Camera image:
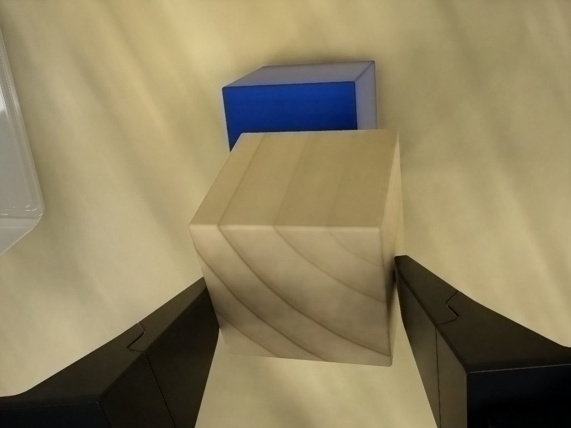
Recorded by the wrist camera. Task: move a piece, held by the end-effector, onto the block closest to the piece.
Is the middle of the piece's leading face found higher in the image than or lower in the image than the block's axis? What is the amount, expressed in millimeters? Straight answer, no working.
6 mm lower
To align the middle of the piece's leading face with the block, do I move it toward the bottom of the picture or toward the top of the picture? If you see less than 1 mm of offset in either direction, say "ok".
Up
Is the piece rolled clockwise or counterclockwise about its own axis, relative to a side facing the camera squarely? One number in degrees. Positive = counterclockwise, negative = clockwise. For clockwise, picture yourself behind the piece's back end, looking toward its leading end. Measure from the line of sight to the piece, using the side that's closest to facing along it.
21
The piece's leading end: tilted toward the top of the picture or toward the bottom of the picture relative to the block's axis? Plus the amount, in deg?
14° up
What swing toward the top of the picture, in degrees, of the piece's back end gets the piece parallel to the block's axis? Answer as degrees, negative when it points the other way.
14
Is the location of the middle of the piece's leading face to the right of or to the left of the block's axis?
Right
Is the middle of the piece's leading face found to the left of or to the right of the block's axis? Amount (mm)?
19 mm right
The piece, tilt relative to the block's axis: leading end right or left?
Left
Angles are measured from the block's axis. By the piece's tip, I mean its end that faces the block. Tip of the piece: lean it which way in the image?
Right
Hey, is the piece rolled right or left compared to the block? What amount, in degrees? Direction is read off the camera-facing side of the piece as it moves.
0°
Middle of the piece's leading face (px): [326, 195]
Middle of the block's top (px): [291, 152]
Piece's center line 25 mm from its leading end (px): [311, 242]
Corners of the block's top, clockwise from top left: [219, 86], [355, 80], [362, 216], [236, 213]
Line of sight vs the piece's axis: 37°
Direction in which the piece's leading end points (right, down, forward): [0.23, -0.60, 0.77]
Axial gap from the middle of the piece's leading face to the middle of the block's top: 25 mm
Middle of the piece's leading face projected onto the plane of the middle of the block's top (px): [340, 172]
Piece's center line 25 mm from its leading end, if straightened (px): [308, 224]
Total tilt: 15°
